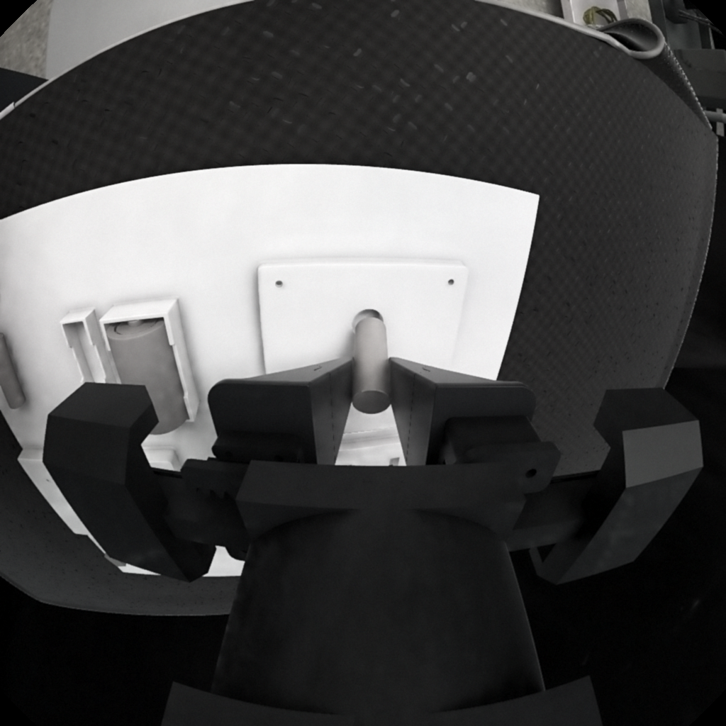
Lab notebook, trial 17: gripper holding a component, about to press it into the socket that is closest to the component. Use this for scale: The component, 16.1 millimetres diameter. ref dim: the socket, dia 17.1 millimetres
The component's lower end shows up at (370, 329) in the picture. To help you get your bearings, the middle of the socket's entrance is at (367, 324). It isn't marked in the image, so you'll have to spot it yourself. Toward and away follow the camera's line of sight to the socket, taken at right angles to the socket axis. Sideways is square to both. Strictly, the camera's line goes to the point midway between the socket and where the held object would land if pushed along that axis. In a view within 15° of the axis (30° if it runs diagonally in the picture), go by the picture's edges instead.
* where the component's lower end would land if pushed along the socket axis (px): (368, 325)
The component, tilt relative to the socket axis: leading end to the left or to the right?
right
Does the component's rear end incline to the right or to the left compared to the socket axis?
left
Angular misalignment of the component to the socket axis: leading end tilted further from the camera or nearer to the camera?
nearer
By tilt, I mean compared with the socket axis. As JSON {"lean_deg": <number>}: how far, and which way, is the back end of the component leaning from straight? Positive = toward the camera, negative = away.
{"lean_deg": -4}
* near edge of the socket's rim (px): (360, 311)
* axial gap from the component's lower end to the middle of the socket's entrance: 5 mm
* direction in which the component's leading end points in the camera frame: [0.01, -0.68, 0.73]
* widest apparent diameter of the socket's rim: 33 px
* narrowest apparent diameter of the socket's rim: 28 px
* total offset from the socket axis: 1 mm
